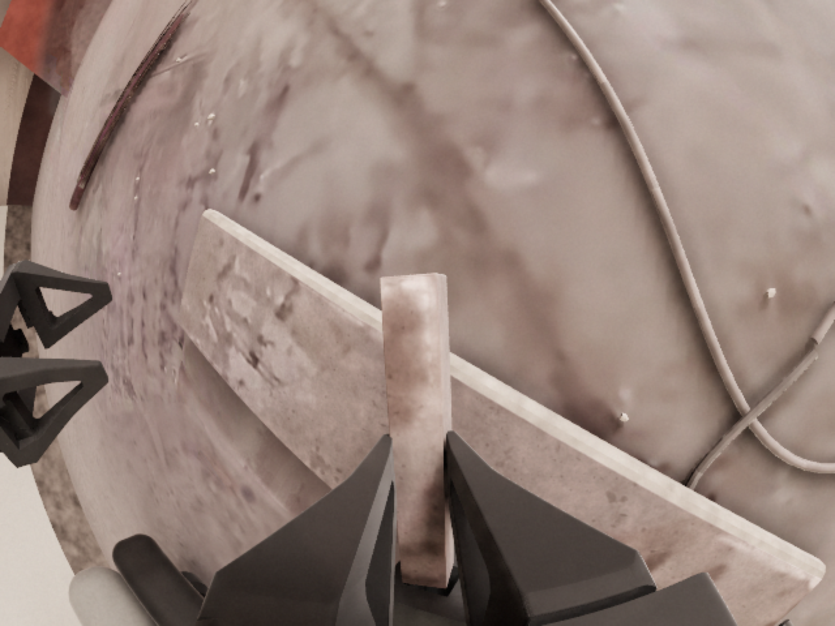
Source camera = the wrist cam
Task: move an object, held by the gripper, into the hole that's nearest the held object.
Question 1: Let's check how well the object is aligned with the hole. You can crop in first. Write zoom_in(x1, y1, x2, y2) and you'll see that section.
zoom_in(330, 396, 560, 626)
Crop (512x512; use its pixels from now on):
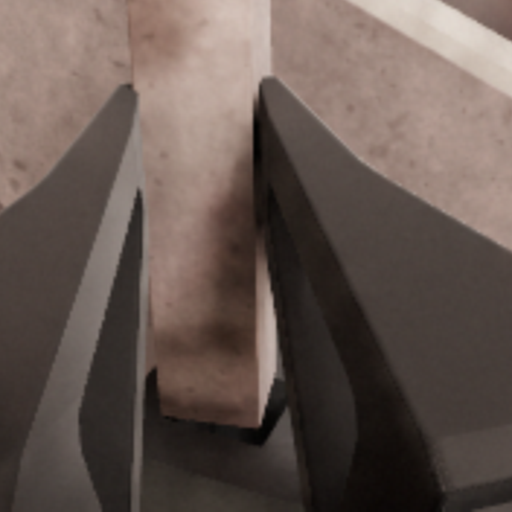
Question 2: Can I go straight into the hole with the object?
No. Twist the object 12° clockwise, as seen from its tail end. Shift the object 2.1 mm to the right. Then guide it straight in.
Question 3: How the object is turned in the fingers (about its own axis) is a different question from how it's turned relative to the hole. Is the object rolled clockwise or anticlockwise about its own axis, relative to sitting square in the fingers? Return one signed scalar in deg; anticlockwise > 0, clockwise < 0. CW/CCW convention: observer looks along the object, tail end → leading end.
-15
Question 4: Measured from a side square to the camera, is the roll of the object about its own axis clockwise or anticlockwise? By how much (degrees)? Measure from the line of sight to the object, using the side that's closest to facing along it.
clockwise, 15°
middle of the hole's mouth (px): [233, 401]
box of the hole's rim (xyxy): [162, 360, 300, 447]
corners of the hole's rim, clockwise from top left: [208, 360], [300, 384], [261, 447], [162, 417]
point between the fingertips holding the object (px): [199, 113]
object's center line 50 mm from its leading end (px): [208, 138]
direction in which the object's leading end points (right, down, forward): [0.05, 1.00, 0.06]
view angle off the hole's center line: 45°
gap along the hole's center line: 1.9 mm
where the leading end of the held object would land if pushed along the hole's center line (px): [220, 401]
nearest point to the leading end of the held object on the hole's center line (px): [233, 394]
